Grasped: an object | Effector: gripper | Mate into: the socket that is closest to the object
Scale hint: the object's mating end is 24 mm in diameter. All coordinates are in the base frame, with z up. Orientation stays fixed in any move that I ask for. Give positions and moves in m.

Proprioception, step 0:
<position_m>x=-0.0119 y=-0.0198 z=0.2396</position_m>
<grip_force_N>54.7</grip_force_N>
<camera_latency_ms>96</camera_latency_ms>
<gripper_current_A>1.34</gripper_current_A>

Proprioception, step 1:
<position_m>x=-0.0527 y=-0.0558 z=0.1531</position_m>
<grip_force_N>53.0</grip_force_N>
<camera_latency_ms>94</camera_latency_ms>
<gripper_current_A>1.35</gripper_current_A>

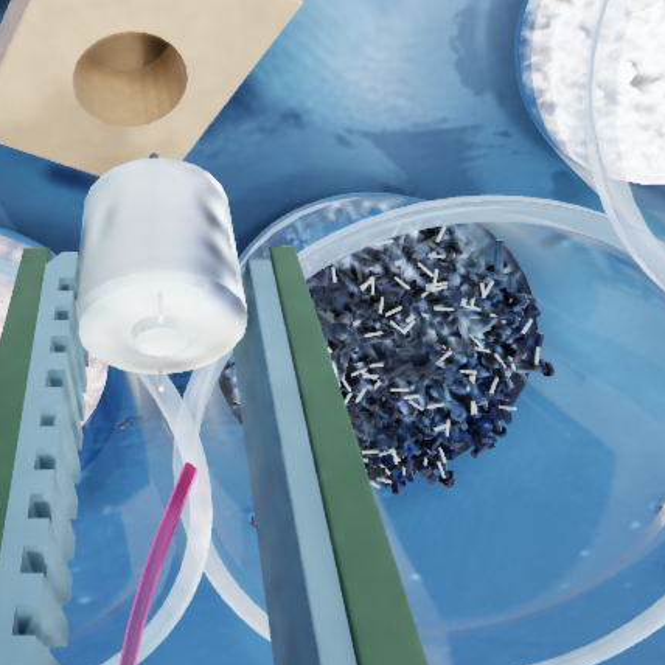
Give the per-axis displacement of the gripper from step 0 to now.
x=-0.0408 y=-0.0360 z=-0.0865
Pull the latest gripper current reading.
1.35 A
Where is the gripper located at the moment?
x=-0.0527 y=-0.0558 z=0.1531
